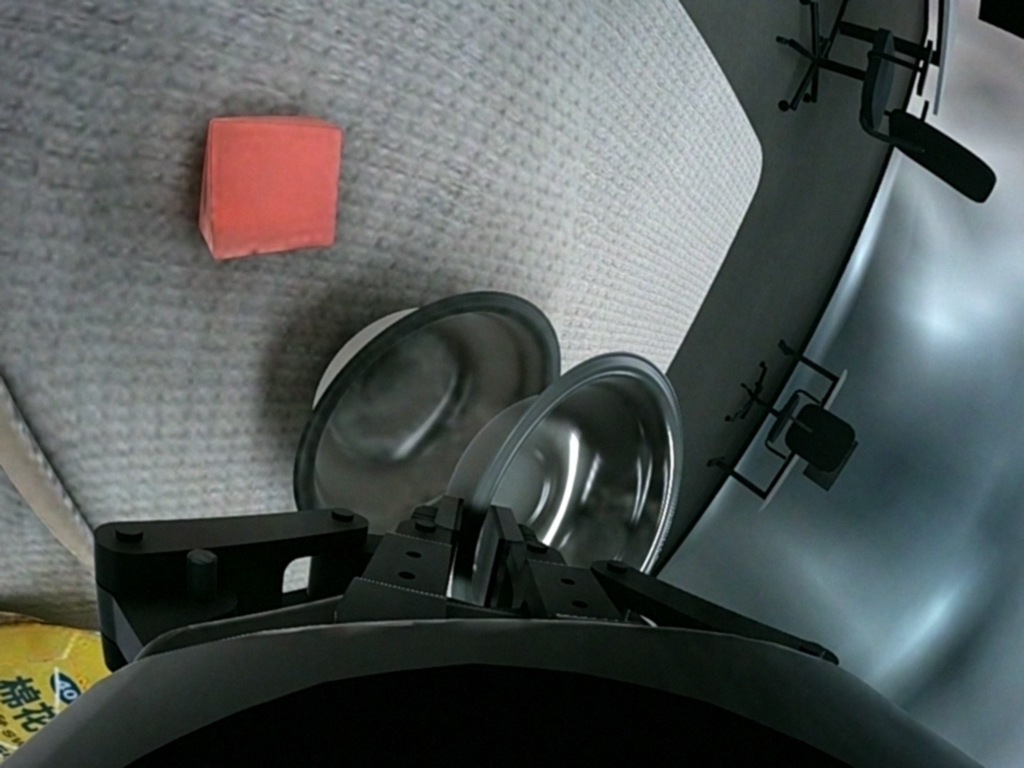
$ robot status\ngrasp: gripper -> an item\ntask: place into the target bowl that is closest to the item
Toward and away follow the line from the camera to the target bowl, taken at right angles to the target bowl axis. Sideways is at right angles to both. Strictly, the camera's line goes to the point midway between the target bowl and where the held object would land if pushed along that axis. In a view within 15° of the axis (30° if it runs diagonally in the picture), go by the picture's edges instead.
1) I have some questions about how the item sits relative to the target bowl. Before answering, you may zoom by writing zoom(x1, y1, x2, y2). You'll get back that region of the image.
zoom(200, 240, 700, 740)
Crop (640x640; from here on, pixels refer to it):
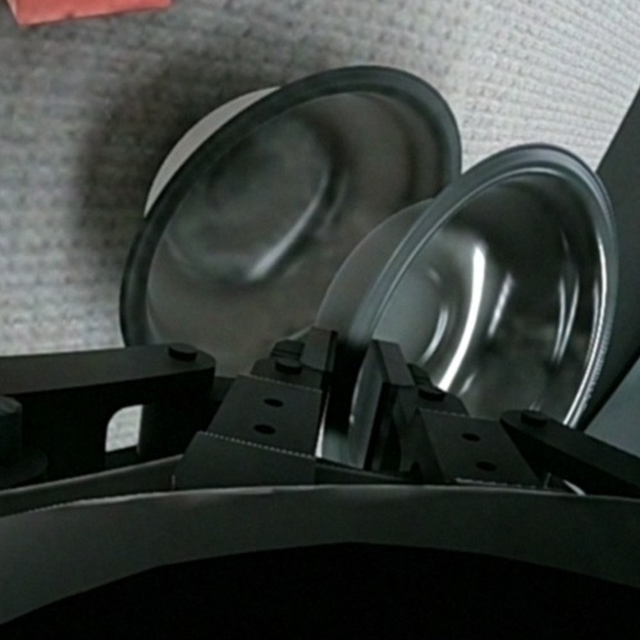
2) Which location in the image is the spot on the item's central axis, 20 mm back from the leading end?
(445, 343)
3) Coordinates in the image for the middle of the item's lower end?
(402, 322)
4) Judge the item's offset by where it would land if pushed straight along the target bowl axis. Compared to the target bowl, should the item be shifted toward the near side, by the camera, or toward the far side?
Toward the near side, 25 mm.
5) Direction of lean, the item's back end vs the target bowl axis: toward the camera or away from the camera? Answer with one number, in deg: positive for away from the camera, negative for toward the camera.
-16.2
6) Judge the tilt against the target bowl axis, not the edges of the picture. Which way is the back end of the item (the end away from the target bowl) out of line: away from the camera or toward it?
Toward it
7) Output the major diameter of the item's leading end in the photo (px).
210
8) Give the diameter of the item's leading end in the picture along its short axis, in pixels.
139
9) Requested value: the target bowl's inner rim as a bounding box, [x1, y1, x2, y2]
[144, 90, 446, 390]
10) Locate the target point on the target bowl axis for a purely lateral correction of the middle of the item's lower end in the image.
(364, 309)
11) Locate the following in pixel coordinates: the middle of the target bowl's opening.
(313, 258)
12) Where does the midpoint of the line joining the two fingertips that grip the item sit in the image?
(346, 381)
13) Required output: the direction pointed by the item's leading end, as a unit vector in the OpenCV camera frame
[-0.68, -0.18, 0.71]
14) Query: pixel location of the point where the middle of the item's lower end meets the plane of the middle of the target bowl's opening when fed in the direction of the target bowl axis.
(353, 276)
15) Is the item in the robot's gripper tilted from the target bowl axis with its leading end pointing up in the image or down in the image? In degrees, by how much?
13.2 degrees down
